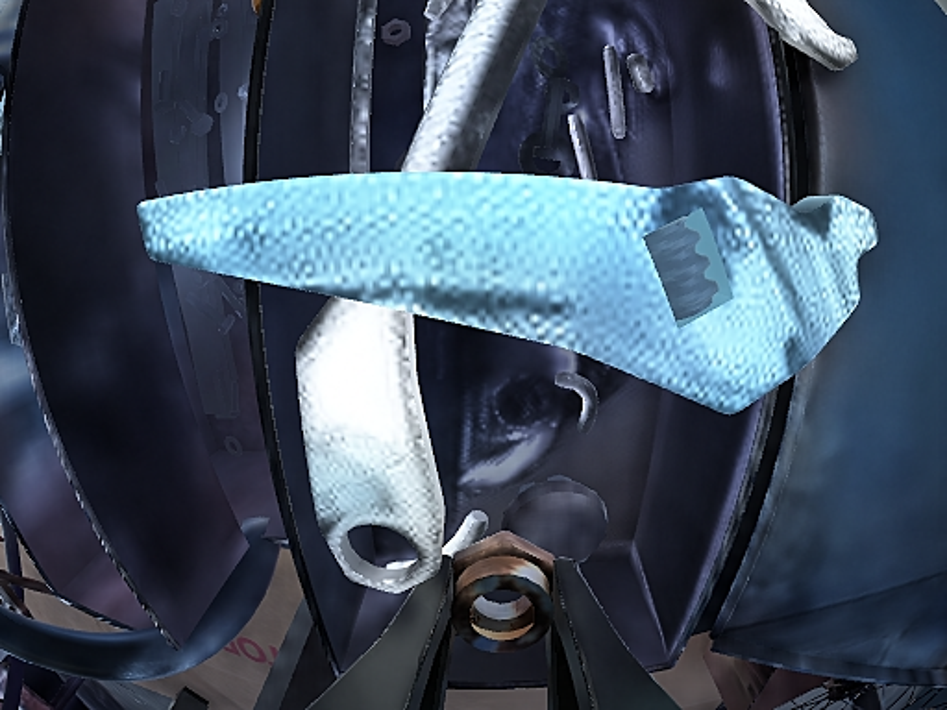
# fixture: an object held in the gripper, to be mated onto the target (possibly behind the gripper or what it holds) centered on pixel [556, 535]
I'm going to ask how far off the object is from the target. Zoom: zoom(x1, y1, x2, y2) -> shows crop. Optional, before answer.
zoom(290, 310, 650, 670)
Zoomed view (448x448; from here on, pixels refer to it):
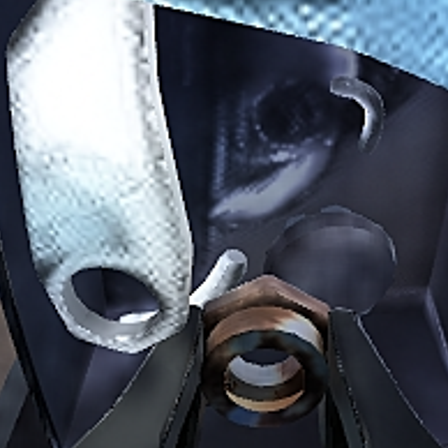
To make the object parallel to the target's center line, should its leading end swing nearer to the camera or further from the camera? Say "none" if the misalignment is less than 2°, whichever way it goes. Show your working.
If it were straight, the object would be seen about 46° from end-on
It's seen about 31° from end-on
Its tail end leans 46 - 31 = 15° nearer to the camera, so its leading end points further from the camera
Final answer: nearer
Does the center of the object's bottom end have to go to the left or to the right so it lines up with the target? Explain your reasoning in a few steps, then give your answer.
Leading end at [264, 335], target at [332, 280]
Gap along the axis ≈ 19.5 mm
Pushed straight on, it lands at [262, 274]
Its miss has a component of 68.5 px to the left
Scale that way ≈ 4.4 px/mm
Offset = 68.5 / 4.4 = 15.6 mm
Final answer: right
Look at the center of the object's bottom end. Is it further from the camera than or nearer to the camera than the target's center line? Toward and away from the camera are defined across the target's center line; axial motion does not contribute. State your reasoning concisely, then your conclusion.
Leading end at [264, 335], target at [332, 280]
Gap along the axis ≈ 19.5 mm
Pushed straight on, it lands at [262, 274]
Its miss has a component of 16.3 px nearer to the camera
Scale that way ≈ 3.25 px/mm
Offset = 16.3 / 3.25 = 5.0 mm
Final answer: nearer
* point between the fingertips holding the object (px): [265, 328]
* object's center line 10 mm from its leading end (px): [264, 362]
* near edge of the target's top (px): [327, 228]
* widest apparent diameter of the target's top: 130 px
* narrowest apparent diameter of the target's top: 94 px
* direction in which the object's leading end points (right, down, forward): [0.07, -0.01, 1.00]
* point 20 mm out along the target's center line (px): [345, 342]
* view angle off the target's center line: 41°
